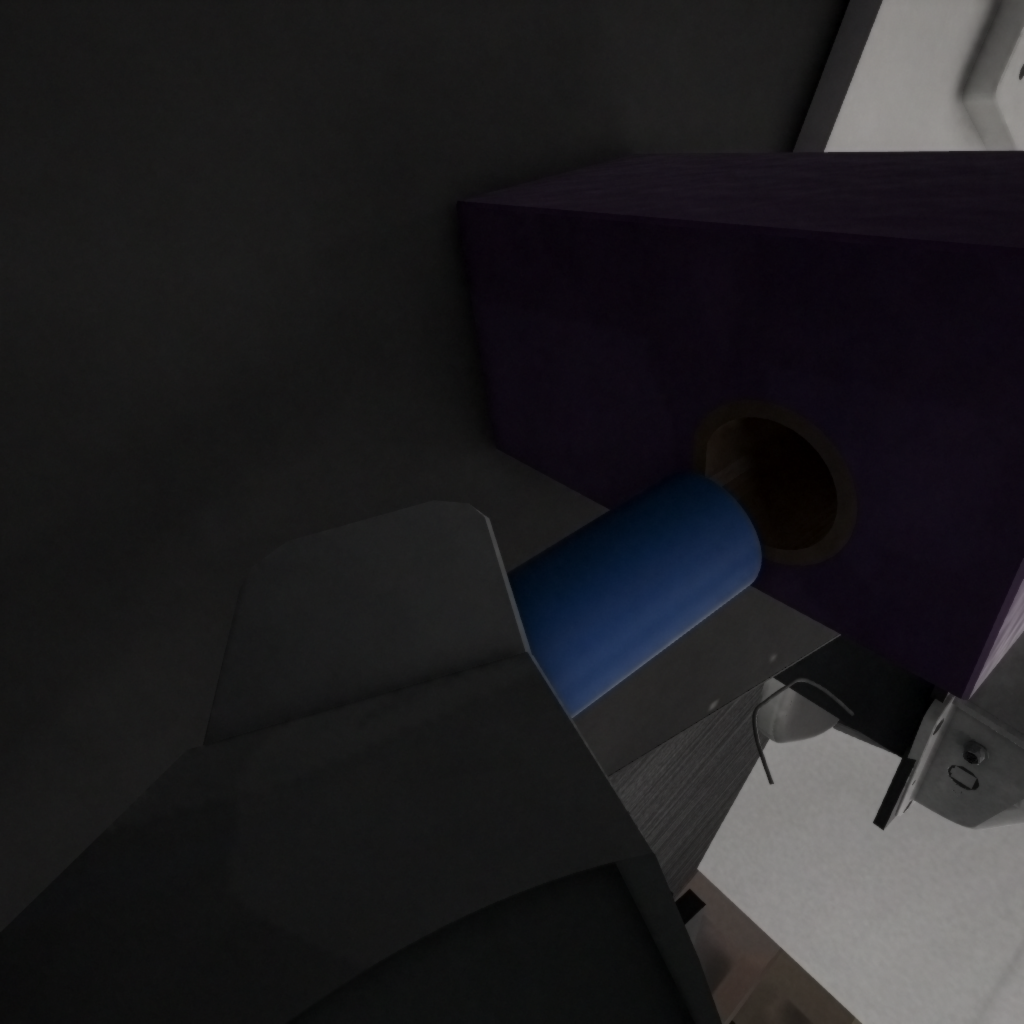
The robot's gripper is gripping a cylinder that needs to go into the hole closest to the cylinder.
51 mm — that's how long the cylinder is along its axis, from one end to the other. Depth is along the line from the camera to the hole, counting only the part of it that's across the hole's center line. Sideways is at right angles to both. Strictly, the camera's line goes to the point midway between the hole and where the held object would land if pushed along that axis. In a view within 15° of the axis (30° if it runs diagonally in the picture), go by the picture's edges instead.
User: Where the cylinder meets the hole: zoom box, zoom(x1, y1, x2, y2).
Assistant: zoom(440, 330, 910, 800)
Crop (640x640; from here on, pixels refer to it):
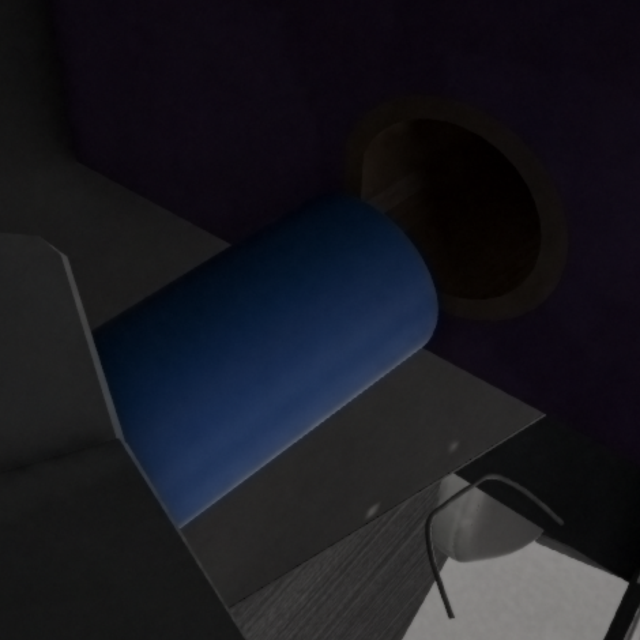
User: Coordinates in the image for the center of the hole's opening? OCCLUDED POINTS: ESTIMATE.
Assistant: x=442, y=210
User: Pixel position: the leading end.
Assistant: x=366, y=268
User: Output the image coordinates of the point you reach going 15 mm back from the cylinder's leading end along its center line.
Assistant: x=231, y=360
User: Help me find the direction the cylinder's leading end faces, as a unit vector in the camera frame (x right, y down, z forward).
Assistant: [0.81, -0.46, 0.36]
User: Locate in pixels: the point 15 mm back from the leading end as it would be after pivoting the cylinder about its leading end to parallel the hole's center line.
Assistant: x=239, y=357
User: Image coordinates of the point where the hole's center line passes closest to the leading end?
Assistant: x=382, y=252
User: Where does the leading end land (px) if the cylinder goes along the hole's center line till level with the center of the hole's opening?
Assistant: x=425, y=227
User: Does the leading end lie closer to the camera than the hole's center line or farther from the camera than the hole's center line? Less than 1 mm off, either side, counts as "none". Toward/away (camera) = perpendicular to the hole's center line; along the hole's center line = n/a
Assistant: Farther
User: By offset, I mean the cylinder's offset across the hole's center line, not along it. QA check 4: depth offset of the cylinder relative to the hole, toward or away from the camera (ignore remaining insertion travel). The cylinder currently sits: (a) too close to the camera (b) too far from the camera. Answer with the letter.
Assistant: b
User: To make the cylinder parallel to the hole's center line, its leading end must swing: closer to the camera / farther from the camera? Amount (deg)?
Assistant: 5° farther
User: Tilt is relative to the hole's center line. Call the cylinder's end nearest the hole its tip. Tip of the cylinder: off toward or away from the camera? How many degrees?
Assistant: Toward, 5°
